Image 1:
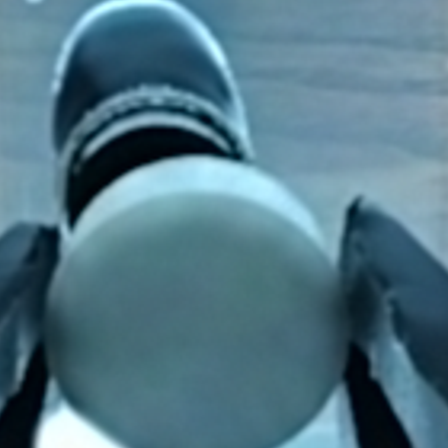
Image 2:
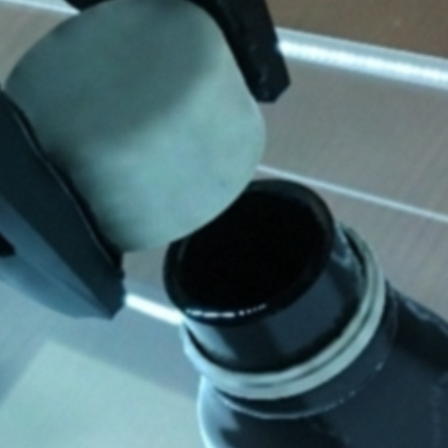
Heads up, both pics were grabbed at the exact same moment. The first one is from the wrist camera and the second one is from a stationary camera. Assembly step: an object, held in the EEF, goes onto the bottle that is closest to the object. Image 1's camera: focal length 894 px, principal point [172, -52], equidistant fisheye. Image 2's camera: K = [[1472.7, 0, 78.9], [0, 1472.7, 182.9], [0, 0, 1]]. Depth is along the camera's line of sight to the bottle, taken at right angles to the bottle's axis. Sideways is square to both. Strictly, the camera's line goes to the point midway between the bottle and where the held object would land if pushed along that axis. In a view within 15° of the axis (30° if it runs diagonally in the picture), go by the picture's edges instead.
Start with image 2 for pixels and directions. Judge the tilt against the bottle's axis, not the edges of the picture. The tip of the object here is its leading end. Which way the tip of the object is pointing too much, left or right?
It points too much to the left.

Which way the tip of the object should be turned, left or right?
It should be turned to the right.
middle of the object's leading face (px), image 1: [197, 289]
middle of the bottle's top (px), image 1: [159, 215]
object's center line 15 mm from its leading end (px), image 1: [197, 341]
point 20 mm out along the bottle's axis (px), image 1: [166, 262]
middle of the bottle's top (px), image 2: [245, 247]
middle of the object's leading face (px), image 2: [151, 163]
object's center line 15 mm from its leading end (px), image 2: [106, 76]
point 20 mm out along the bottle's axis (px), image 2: [185, 152]
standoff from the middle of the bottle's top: 20.6 mm
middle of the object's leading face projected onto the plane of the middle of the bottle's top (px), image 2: [214, 260]
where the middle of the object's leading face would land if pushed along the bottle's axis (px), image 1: [185, 237]
